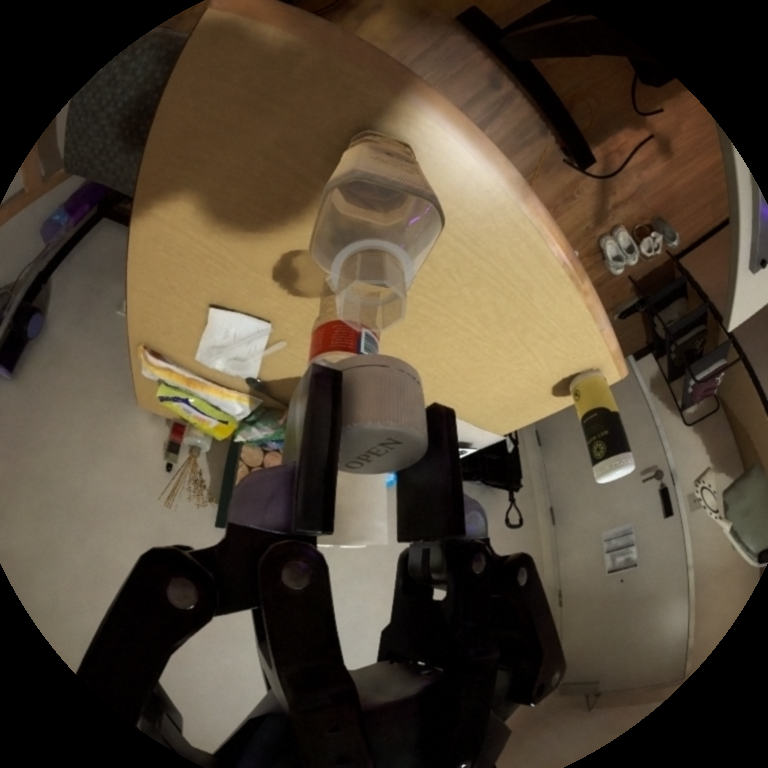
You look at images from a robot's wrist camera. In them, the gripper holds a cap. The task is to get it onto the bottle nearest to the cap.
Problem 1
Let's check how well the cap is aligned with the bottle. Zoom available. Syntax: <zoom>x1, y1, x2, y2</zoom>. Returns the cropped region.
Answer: <zoom>240, 260, 510, 530</zoom>
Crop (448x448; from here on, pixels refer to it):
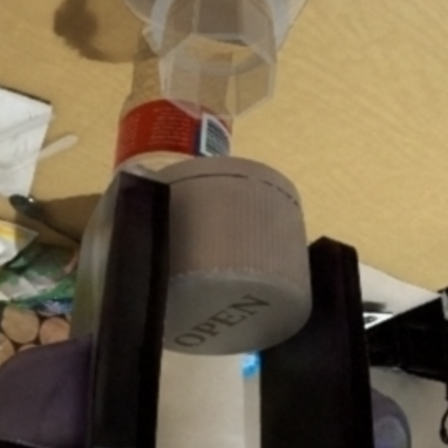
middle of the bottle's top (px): (218, 79)
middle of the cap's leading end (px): (215, 216)
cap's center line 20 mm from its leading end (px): (218, 317)
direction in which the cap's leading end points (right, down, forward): [-0.06, -0.78, 0.63]
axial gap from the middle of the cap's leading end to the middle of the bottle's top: 30 mm
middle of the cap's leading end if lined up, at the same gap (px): (214, 198)
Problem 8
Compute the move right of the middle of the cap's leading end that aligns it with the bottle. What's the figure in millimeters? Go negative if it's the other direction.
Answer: 0
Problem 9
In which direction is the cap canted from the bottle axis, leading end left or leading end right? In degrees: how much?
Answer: left, 2 deg
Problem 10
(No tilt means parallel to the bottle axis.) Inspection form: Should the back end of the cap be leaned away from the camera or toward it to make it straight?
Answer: The back end should be leaned 6° away from the camera.
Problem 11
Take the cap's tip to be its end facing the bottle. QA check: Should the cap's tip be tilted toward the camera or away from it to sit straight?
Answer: The tip should be tilted 6° toward the camera.
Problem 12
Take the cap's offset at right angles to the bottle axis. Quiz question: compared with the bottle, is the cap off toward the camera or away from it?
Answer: Away from it
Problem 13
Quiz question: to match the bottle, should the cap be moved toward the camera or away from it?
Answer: Toward it
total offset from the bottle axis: 6 mm
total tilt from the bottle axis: 6 deg
